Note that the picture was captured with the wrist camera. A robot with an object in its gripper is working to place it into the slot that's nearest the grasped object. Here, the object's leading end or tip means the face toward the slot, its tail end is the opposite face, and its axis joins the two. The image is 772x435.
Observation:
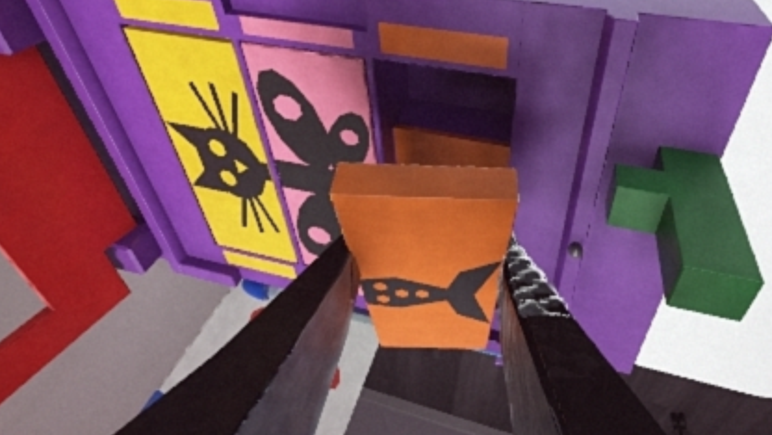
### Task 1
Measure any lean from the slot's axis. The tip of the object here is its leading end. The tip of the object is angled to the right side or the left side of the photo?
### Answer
It is angled to the left side.
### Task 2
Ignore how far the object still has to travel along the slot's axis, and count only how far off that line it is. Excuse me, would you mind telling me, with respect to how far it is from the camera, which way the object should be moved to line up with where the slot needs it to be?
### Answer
Nearer the camera
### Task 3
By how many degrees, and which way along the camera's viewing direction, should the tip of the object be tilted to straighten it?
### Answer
8.9° away from the camera
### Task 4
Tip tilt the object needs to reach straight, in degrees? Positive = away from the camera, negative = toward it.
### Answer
+8.9°
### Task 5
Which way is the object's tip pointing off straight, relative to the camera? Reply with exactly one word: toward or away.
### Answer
toward
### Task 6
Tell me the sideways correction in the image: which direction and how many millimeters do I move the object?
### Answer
Left, 2.1 mm
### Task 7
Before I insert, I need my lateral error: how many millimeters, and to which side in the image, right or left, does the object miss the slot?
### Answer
2.1 mm, right
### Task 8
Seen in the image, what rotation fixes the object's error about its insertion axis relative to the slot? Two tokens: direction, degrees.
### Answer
anticlockwise 2.6
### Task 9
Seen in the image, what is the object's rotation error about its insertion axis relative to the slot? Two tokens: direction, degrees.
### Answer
clockwise 2.6
